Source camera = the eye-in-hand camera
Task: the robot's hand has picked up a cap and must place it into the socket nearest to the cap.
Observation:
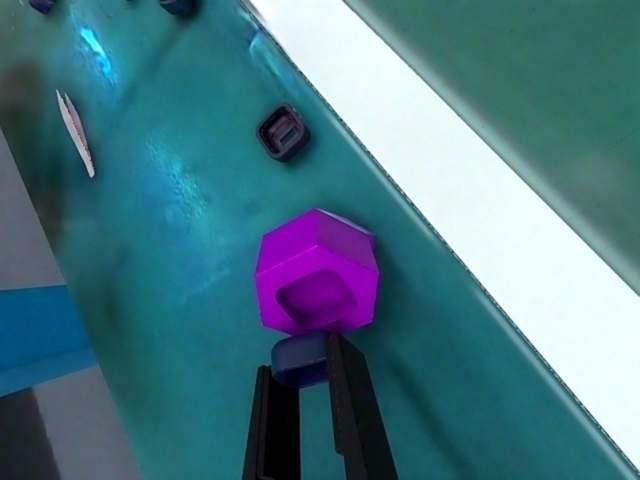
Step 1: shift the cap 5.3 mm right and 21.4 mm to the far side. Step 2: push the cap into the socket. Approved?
Not yet. That move goes the wrong way. Swing the cap's back end 8 deg left and 14 deg to the near side, pivoting on its leading end. Roll it 14 deg counterclockwise, as seen from its back end. Move the cap 5.3 mm right and 21.4 mm to the near side. Then slide it straight in.

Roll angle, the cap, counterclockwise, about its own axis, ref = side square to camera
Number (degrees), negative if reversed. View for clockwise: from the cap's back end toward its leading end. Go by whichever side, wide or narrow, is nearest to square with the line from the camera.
12

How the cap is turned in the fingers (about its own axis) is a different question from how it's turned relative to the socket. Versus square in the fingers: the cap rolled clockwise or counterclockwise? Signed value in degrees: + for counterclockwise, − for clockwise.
-19

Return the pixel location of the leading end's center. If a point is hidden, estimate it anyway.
(307, 342)

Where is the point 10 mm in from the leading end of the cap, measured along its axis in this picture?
(310, 362)

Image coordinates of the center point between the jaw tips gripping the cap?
(310, 362)

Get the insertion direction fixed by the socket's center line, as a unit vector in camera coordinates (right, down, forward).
[-0.04, -0.55, 0.83]

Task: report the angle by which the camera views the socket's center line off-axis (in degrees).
45

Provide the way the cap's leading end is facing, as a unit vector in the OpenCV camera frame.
[-0.18, -0.73, 0.66]

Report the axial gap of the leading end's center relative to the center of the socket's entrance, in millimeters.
5.7

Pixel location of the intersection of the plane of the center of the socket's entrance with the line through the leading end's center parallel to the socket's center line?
(307, 332)

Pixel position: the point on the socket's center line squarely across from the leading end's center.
(317, 310)
